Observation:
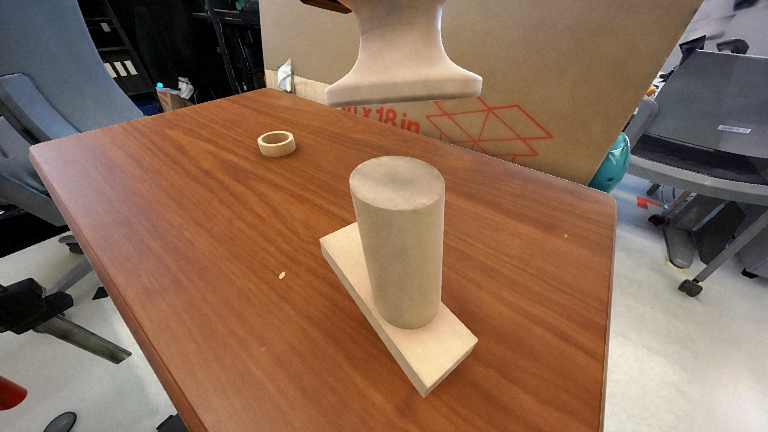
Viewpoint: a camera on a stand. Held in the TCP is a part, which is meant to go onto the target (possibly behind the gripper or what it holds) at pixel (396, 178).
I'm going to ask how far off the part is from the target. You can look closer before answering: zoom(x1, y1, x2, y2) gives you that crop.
zoom(250, 0, 540, 290)
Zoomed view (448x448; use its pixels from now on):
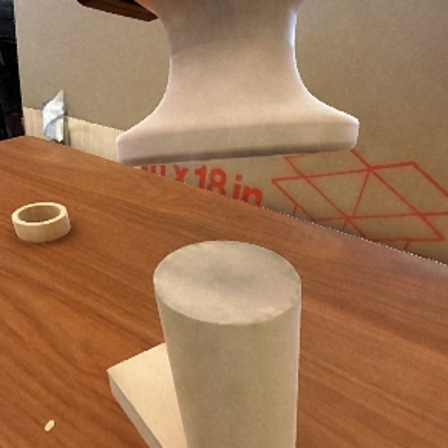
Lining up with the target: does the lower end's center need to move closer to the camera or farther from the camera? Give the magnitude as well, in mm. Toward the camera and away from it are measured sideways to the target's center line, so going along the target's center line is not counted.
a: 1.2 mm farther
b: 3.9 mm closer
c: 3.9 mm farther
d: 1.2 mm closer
b
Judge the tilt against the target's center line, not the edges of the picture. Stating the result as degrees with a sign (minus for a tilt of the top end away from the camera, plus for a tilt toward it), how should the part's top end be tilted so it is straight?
+18°
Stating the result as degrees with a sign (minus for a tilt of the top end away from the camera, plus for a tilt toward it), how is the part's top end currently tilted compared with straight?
-18°
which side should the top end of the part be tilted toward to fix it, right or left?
right
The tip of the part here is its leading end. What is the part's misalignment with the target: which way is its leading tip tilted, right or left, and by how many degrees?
Right, 6 degrees
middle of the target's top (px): (227, 276)
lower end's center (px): (234, 159)
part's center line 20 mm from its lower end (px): (230, 22)
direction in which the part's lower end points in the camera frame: [0.06, 0.91, 0.40]
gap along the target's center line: 22.4 mm
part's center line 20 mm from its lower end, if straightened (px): (243, 15)
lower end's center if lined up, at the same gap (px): (234, 166)
